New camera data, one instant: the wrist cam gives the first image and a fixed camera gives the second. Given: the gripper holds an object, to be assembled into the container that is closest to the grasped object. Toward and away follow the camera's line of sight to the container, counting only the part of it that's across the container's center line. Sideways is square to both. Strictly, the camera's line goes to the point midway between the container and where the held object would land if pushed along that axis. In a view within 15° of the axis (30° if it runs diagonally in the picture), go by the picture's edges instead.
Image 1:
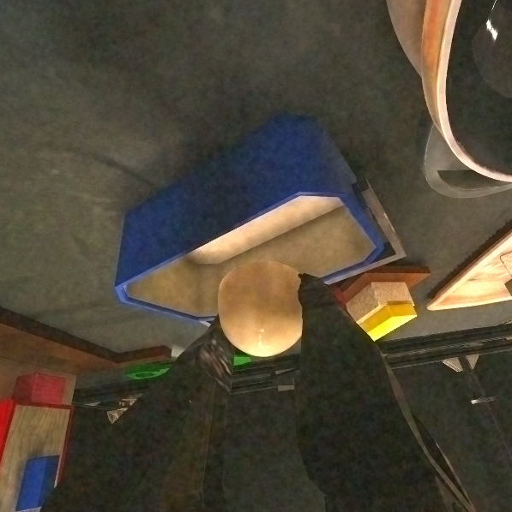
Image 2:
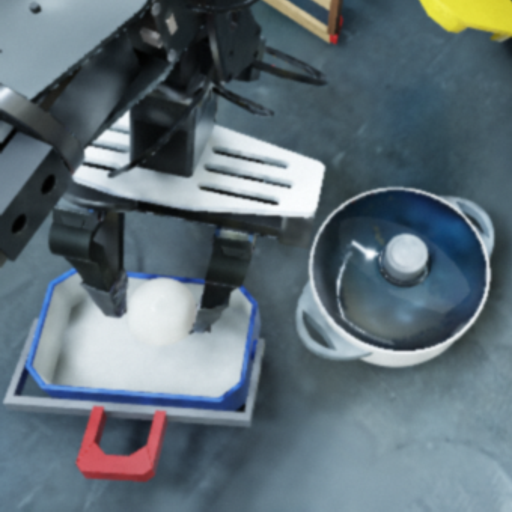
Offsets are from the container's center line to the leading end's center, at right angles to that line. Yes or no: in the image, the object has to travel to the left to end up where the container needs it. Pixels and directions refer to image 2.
Yes

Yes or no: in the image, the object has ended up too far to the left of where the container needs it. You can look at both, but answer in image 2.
No

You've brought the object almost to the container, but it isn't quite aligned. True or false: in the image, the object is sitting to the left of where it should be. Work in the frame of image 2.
False

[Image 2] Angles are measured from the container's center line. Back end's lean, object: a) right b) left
a

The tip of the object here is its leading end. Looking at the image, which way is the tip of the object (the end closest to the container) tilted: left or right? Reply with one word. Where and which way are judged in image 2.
left

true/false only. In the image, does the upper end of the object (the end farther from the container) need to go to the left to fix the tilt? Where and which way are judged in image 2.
true

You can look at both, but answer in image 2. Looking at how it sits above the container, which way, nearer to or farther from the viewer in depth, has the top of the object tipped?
Away from the viewer
